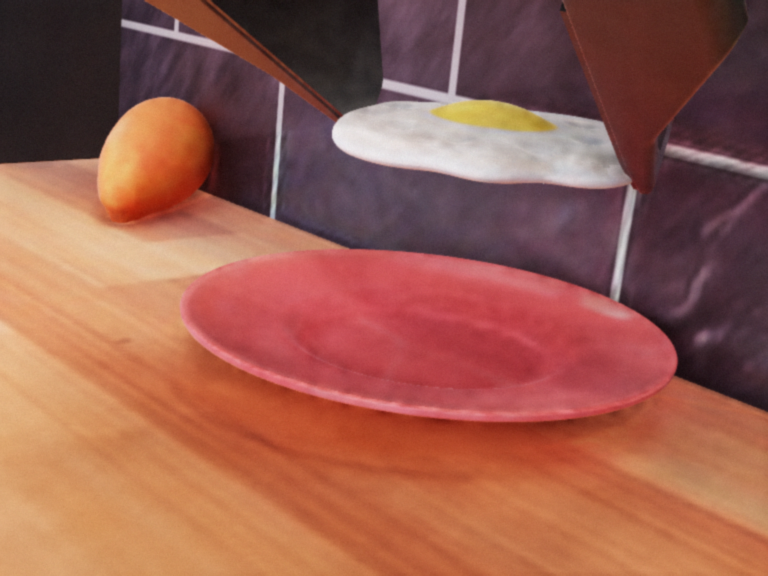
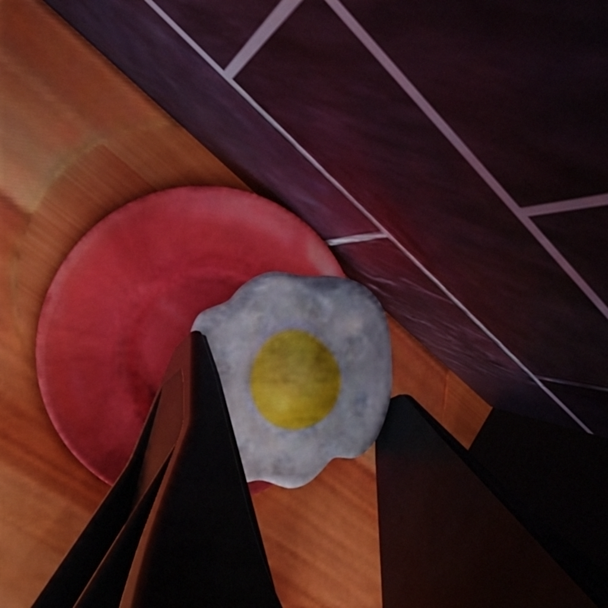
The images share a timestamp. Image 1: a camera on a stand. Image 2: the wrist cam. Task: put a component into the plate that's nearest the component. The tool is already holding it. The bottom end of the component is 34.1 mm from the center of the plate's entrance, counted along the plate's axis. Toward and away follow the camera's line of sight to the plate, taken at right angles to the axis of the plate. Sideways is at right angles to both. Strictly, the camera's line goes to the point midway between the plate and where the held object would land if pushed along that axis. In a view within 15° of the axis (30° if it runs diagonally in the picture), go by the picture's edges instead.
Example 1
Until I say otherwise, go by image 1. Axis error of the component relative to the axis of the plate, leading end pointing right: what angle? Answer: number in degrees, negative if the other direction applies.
0
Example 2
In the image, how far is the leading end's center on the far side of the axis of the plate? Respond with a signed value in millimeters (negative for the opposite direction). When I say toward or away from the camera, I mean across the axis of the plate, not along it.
-4.1
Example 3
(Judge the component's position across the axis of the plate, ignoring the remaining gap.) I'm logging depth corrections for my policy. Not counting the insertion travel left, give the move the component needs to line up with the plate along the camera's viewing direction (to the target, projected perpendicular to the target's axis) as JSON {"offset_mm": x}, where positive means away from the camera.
{"offset_mm": 4.1}
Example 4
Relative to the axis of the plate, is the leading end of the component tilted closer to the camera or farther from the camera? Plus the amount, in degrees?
farther, 1°
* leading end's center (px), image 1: (490, 155)
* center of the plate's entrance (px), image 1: (431, 319)
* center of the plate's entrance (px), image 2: (219, 350)
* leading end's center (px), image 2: (287, 376)
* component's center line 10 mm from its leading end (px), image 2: (304, 383)
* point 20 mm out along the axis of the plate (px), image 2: (240, 357)
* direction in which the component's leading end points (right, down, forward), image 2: [-0.41, -0.05, 0.91]
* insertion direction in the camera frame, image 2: [-0.41, -0.03, 0.91]
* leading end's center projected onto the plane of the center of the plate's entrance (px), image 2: (243, 360)
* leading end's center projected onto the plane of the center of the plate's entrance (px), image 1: (468, 330)
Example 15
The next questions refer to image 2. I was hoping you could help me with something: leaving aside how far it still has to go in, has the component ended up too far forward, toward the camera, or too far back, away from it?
back
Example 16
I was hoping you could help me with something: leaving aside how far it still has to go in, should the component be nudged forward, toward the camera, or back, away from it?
forward
